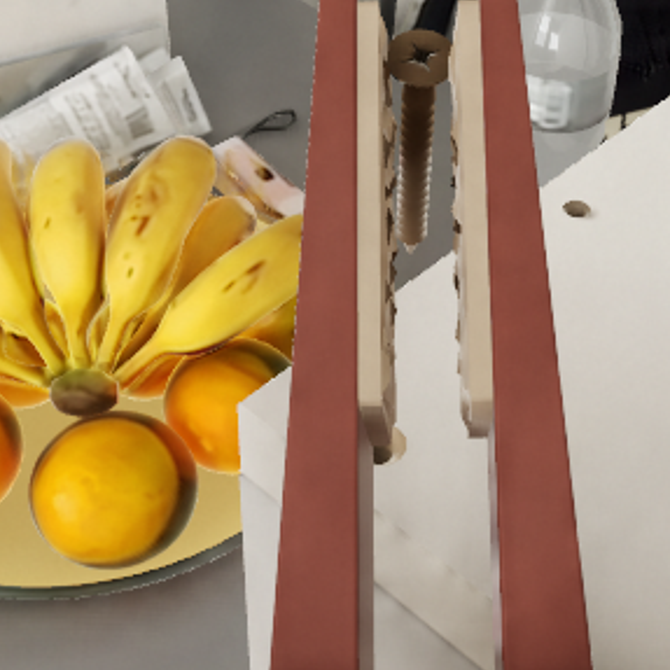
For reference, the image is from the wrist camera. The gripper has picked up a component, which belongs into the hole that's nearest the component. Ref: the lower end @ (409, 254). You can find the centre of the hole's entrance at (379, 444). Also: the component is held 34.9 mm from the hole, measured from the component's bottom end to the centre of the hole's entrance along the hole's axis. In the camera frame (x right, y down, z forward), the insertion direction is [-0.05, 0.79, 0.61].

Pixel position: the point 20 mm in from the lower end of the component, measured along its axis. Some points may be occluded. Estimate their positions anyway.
(415, 155)
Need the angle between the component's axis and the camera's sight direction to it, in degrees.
33 deg
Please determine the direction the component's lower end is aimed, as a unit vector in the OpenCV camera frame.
[-0.05, 0.59, 0.80]
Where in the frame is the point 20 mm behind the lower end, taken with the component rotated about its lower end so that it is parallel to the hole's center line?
(417, 120)
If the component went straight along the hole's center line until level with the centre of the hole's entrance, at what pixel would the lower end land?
(399, 446)
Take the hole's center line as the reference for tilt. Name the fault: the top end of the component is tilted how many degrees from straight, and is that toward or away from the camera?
16 degrees toward the camera
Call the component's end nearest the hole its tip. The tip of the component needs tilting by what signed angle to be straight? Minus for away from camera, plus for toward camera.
+16°
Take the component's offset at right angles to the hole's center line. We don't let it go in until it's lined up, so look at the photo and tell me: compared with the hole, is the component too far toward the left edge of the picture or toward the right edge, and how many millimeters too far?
Toward the right edge, 2.8 mm
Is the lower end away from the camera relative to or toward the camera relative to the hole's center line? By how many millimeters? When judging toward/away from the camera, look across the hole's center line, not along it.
toward, 0.2 mm
